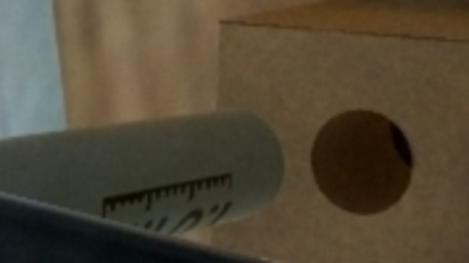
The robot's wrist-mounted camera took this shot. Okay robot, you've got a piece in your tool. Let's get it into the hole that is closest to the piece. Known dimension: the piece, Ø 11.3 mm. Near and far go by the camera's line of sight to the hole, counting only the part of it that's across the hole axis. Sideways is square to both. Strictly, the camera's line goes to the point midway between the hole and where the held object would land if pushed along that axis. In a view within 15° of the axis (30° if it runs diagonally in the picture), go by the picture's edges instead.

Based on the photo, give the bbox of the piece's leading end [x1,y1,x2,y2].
[187, 108, 284, 218]

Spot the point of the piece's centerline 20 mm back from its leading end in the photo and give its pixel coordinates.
(138, 180)

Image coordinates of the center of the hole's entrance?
(361, 161)

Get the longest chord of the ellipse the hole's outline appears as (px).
107 px

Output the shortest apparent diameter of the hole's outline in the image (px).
99 px

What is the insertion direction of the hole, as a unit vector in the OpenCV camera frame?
[0.45, -0.01, 0.89]

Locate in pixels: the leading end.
(235, 163)

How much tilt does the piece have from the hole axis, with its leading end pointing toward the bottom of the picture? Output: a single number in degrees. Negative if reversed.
4.3

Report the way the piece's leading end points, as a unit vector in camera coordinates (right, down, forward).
[0.53, 0.03, 0.85]

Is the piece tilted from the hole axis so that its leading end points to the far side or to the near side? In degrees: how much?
Near side, 3.7 deg

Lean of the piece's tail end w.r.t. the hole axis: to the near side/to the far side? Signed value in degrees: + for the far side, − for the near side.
3.7

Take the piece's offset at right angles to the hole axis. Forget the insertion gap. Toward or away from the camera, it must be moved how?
Toward the camera

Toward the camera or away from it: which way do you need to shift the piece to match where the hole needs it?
Toward

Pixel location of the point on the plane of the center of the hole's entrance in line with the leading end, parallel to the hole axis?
(330, 128)
